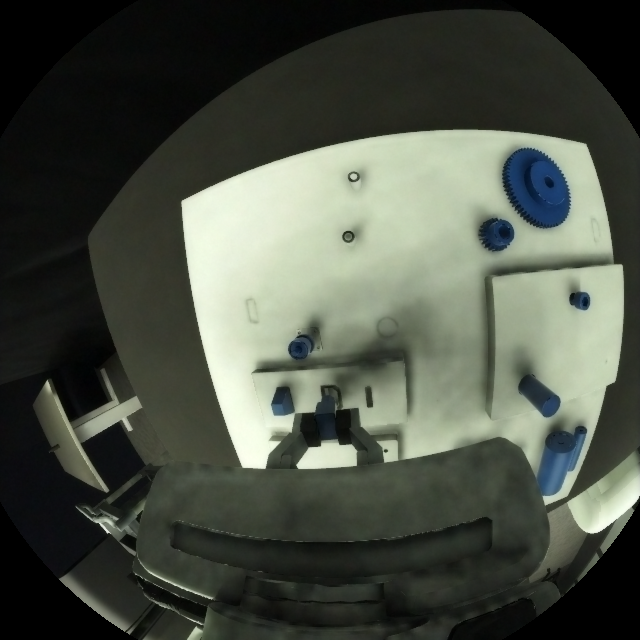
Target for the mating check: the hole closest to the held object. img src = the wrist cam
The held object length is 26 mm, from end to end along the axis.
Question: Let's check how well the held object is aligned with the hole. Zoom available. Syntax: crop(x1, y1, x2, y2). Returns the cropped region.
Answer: crop(270, 370, 370, 470)
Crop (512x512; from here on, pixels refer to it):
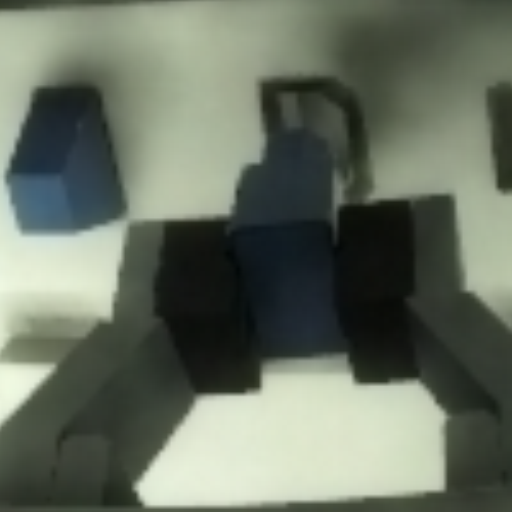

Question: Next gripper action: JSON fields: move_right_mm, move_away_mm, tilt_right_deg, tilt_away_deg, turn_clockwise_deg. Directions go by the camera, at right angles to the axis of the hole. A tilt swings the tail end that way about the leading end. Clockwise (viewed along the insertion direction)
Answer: {"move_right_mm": -0.5, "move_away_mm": 0.3, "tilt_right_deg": -9, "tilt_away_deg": -1, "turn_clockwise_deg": 0}

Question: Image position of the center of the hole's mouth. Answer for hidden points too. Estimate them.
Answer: (318, 147)

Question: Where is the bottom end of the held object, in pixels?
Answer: (307, 182)

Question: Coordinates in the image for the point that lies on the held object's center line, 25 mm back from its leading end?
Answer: (294, 293)

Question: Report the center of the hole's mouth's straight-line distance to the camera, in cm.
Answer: 19.0 cm

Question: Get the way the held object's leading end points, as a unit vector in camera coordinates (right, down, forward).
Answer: [0.10, -0.24, 0.97]

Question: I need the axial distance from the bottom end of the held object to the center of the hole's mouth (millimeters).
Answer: 11 mm

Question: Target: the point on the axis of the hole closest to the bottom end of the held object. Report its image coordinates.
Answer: (303, 183)

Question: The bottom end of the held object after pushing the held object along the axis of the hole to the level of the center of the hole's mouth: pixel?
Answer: (322, 147)
